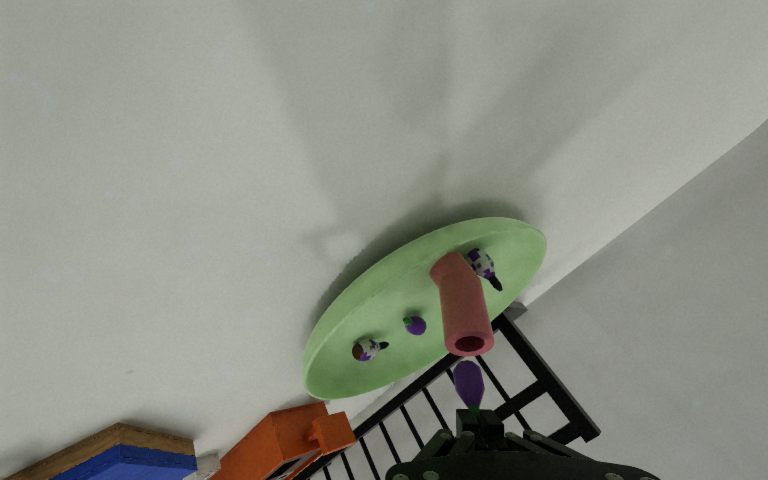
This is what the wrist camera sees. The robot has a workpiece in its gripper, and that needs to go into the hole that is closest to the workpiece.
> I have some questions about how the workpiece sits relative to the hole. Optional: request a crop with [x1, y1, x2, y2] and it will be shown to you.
[400, 330, 530, 460]
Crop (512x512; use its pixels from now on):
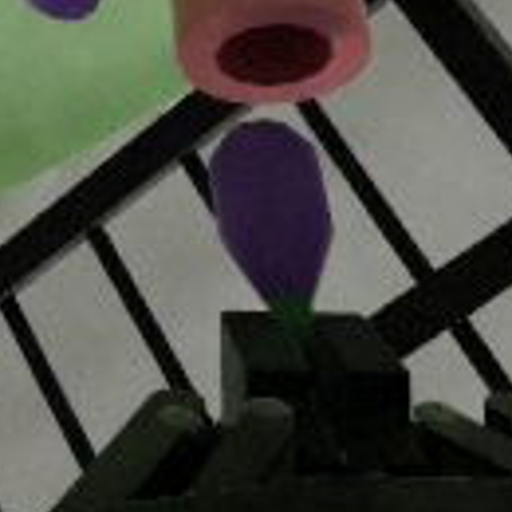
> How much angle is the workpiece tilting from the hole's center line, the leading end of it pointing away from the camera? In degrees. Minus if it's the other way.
+1.0
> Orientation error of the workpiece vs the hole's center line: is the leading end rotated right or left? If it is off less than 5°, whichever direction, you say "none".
none
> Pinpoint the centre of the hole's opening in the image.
(273, 55)
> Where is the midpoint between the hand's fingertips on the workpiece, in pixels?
(285, 378)
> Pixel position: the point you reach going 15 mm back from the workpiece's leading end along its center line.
(278, 242)
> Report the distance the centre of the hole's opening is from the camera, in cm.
21.7 cm
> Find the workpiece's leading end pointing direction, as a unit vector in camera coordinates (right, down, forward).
[0.01, -0.65, 0.76]
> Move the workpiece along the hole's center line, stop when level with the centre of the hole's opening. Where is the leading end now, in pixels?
(246, 56)
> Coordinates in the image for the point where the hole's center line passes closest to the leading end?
(287, 137)
